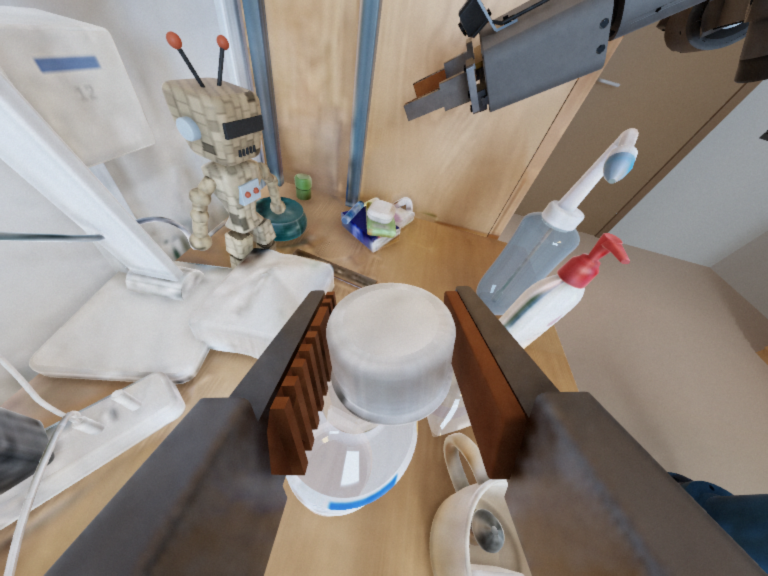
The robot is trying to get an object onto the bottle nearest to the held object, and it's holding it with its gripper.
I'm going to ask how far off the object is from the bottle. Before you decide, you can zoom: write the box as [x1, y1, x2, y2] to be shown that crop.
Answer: [320, 230, 540, 450]
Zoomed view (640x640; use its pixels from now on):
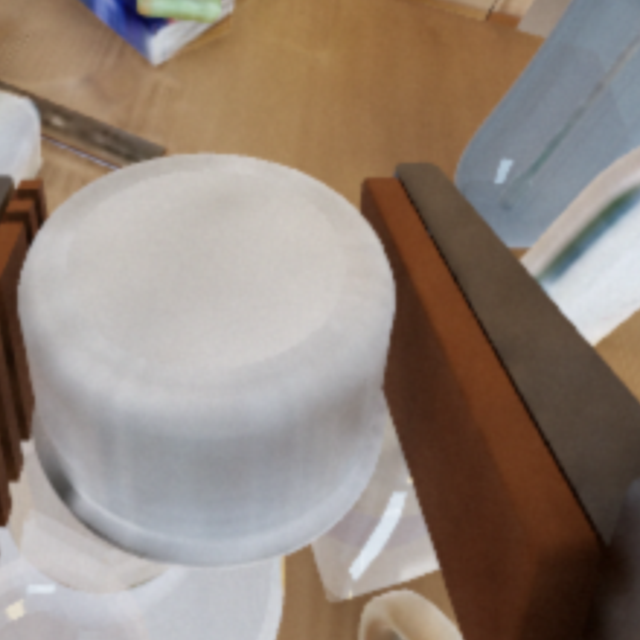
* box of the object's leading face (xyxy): [33, 270, 382, 574]
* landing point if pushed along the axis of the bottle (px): (170, 468)
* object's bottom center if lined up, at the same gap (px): (142, 360)
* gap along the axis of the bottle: 18.0 mm
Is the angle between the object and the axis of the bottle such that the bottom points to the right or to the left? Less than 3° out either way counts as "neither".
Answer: right
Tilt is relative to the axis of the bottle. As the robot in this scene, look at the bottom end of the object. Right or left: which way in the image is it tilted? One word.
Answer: right
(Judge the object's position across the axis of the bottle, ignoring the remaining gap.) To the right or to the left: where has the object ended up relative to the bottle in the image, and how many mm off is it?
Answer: To the right, 6.3 mm
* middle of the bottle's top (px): (117, 439)
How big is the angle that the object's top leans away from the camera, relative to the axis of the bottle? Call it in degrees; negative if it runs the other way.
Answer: 6
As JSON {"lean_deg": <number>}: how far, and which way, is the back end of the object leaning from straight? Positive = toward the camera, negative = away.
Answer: {"lean_deg": -6}
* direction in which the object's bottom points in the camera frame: [0.02, 0.80, 0.61]
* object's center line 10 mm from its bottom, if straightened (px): (233, 337)
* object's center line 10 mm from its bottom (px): (205, 317)
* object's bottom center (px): (206, 393)
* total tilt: 16°
